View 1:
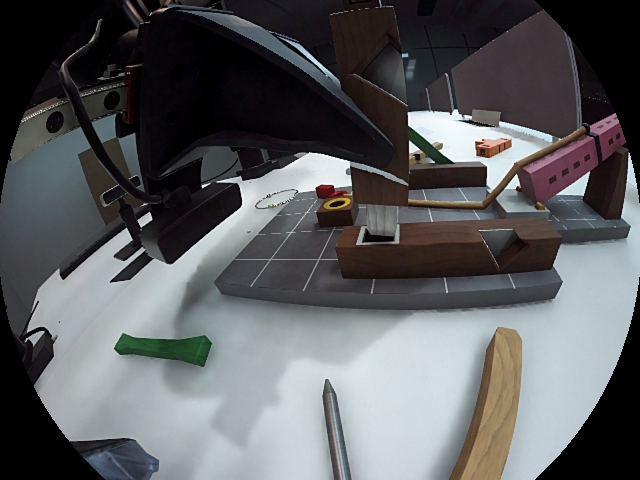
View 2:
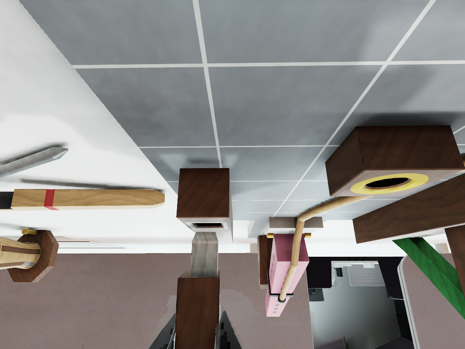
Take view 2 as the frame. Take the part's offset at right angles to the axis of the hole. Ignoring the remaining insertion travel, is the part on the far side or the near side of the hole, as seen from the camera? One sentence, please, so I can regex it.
It is on the far side.
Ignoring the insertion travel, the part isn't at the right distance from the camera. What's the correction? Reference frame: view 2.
Bring it closer to the camera.
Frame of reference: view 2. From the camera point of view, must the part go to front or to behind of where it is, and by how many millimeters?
To front, 2.1 mm
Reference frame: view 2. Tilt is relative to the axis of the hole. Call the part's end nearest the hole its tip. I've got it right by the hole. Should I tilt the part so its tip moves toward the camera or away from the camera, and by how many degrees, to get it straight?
Tip away from the camera, 7°
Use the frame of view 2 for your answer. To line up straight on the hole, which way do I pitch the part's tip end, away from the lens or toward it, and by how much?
Away from the lens, 7°
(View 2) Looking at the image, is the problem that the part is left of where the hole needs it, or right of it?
It's left of it.
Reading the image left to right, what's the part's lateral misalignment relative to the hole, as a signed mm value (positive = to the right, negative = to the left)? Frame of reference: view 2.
-0.6 mm
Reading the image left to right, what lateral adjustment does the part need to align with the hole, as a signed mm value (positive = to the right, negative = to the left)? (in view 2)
+0.6 mm
